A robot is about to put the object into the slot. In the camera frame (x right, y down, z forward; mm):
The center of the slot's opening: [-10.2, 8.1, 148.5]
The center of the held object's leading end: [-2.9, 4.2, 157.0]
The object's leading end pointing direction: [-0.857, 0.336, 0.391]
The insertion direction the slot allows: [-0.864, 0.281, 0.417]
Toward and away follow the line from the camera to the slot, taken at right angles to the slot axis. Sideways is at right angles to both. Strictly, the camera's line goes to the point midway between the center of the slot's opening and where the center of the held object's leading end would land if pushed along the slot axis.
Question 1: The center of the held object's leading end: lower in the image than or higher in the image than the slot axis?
higher
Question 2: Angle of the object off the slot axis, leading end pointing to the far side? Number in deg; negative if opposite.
-2
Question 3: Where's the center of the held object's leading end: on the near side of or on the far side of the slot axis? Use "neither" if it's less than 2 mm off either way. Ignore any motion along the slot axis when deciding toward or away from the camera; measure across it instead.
far side
